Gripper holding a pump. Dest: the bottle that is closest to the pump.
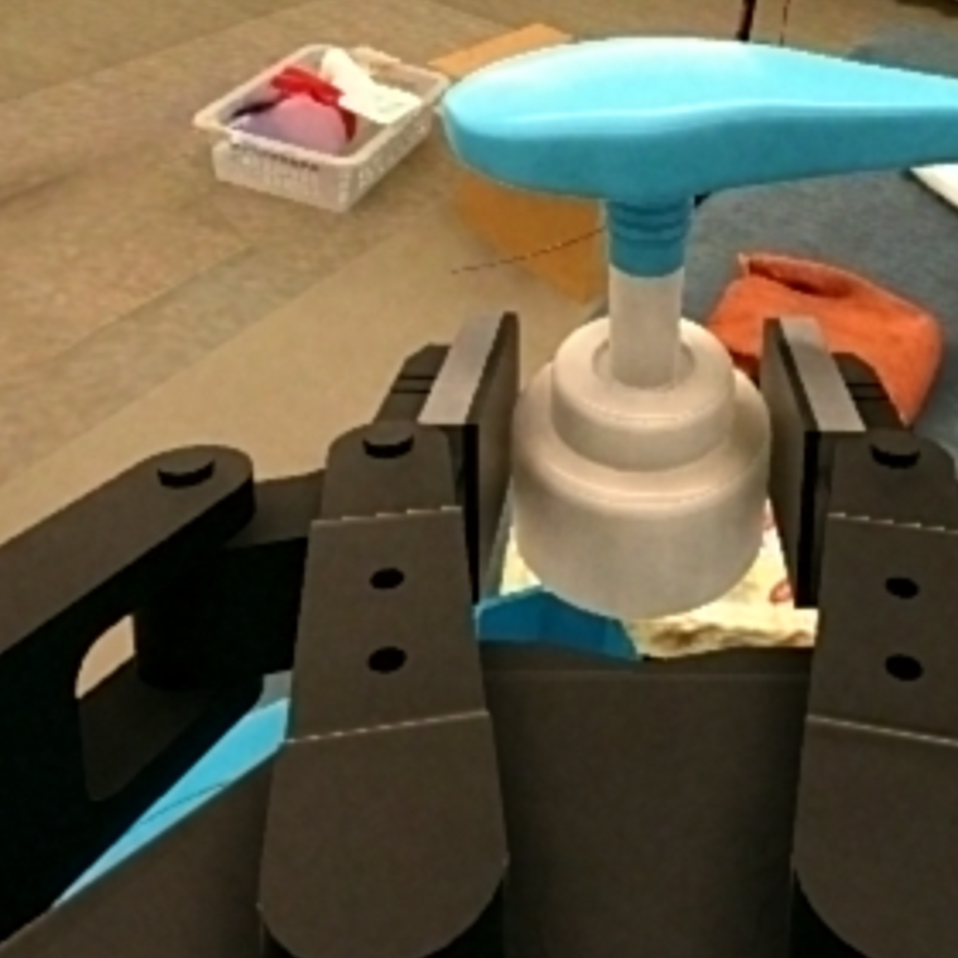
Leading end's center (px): (638, 515)
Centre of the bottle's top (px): (545, 668)
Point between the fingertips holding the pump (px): (639, 395)
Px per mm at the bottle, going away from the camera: 6.2
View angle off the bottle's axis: 37°
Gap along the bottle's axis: 23 mm
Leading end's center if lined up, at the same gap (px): (564, 553)
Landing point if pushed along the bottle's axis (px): (615, 627)
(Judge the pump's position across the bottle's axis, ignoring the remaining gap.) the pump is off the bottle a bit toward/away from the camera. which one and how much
away, 9 mm
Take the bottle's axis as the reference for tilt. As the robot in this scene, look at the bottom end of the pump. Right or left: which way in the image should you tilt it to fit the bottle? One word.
left
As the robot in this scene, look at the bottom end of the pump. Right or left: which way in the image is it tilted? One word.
right
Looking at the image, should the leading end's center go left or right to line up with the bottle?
Left
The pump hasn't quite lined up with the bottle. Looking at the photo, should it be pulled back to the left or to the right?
It should be pulled back to the left.
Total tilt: 7°
